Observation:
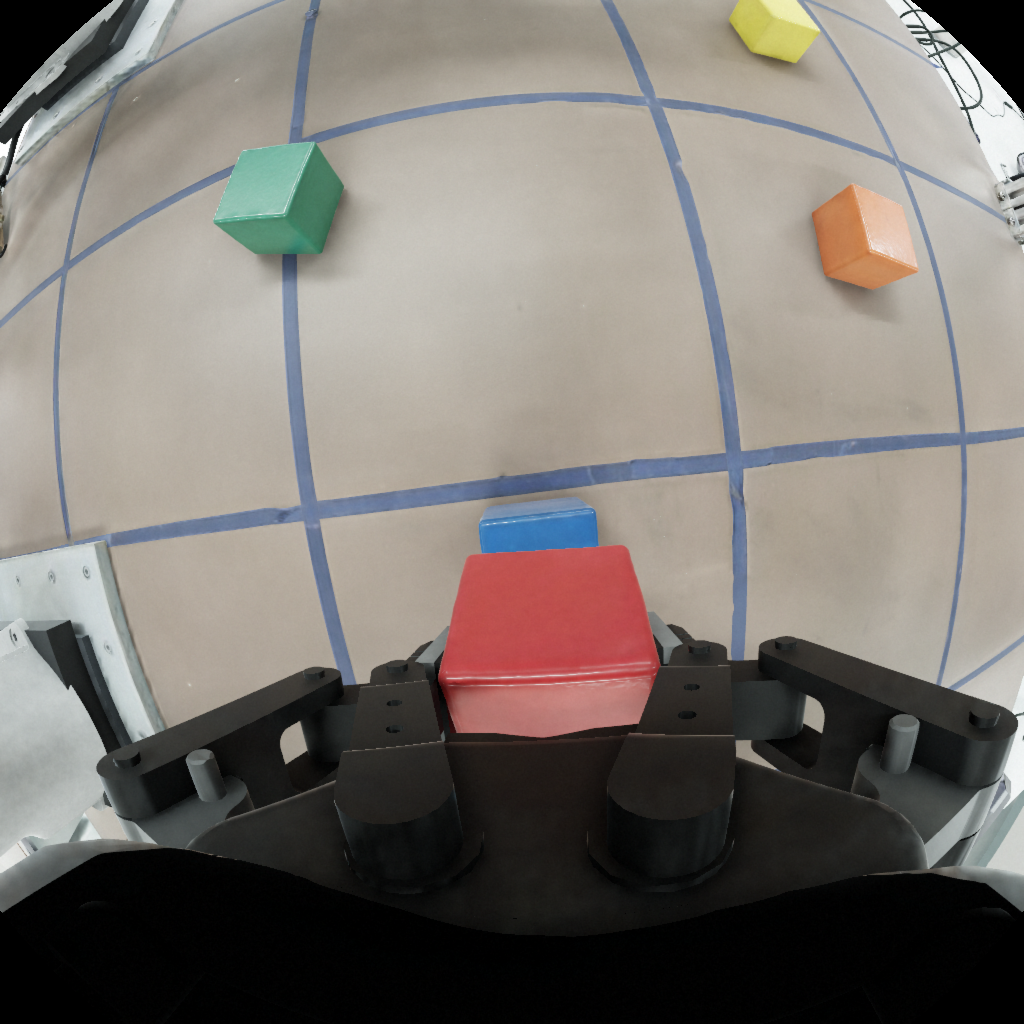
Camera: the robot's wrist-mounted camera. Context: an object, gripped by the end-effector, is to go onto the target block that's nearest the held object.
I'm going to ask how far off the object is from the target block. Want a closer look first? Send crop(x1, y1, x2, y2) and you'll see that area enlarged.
crop(390, 390, 750, 750)
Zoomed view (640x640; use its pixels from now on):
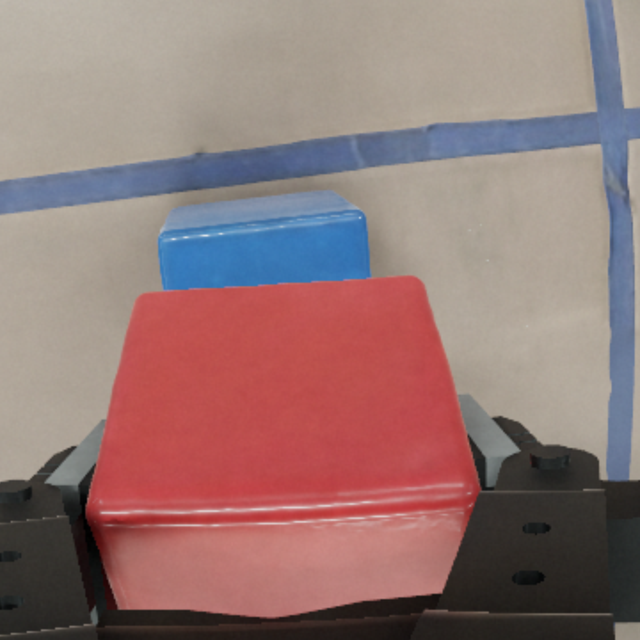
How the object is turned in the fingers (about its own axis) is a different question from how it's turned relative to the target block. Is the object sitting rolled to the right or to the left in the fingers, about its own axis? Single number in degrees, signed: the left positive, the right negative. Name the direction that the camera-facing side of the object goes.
-0.8
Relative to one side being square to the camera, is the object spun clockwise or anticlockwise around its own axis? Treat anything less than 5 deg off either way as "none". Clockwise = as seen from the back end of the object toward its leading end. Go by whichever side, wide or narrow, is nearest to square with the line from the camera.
none
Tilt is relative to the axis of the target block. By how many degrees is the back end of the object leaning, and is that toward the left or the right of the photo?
8.1°, toward the left.
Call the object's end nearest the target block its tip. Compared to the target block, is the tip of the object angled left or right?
Right.
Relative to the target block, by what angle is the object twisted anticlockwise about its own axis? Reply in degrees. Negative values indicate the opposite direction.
-1.2
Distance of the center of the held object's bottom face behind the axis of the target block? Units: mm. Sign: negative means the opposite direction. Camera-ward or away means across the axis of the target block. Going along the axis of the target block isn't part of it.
0
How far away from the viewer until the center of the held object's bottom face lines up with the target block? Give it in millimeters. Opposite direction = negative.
0
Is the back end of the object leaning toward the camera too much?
No
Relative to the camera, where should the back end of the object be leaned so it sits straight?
Toward the camera
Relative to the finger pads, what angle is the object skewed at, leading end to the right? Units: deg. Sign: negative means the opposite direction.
0.5
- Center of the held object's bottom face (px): (285, 387)
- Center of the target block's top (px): (272, 327)
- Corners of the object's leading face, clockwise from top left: (134, 286), (422, 268), (410, 466), (173, 478)
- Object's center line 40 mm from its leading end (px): (289, 564)
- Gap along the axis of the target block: 41 mm
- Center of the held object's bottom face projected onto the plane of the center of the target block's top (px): (271, 327)
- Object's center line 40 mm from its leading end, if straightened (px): (309, 485)
